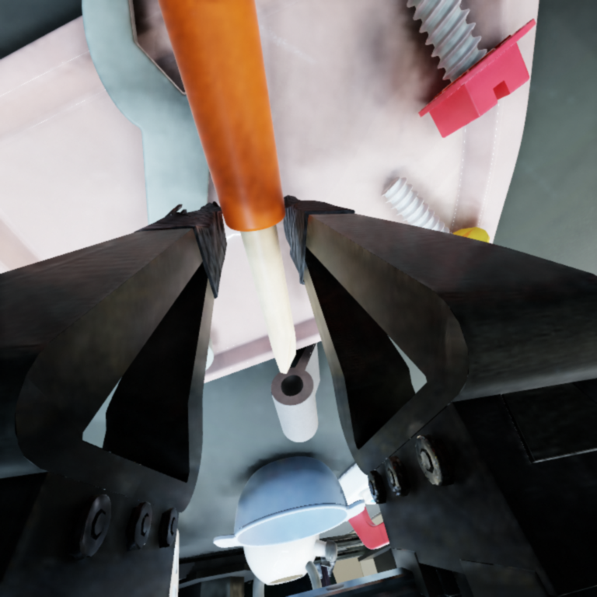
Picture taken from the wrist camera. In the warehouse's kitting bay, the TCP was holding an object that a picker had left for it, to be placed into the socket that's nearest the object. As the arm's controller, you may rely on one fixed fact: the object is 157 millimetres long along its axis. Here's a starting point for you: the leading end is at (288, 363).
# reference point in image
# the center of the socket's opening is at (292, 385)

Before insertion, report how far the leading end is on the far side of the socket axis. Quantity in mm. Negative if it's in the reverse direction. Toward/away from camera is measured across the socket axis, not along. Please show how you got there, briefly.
Leading end at (288, 363), socket at (292, 385)
Gap along the axis ≈ 23.8 mm
Pushed straight in, it lands at (293, 389)
Its miss has a component of 4.1 px towards the camera
Scale that way ≈ 1.52 px/mm
Offset = 4.1 / 1.52 = 2.7 mm
So: -2.7
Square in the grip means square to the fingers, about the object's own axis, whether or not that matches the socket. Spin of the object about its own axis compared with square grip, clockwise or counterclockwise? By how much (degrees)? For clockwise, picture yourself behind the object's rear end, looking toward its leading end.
30° clockwise
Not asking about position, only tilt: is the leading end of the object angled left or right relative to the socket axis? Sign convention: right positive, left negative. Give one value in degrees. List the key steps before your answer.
Leading end at (288, 363)
50 mm back along its center line: (271, 286)
If it were straight, that would be at (272, 285)
The difference has a component of 1.5 px left
At about 2.53 px/mm, that's 1.5 / 2.53 = 0.6 mm
Its rear end leans asin(0.6 / 50) = 1° that way, so its leading end points right
So: 1
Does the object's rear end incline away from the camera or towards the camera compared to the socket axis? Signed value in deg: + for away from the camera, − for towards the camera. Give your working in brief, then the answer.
Leading end at (288, 363)
50 mm back along its center line: (271, 286)
If it were straight, that would be at (272, 285)
The difference has a component of 1.0 px towards the camera
At about 1.44 px/mm, that's 1.0 / 1.44 = 0.7 mm
Its rear end leans asin(0.7 / 50) = 1° that way, so its leading end points away from the camera
So: -1
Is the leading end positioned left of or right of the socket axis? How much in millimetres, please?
0.4 mm right
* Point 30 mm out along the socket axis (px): (285, 351)
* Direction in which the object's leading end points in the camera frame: [0.11, 0.77, 0.63]
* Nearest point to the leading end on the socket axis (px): (286, 359)
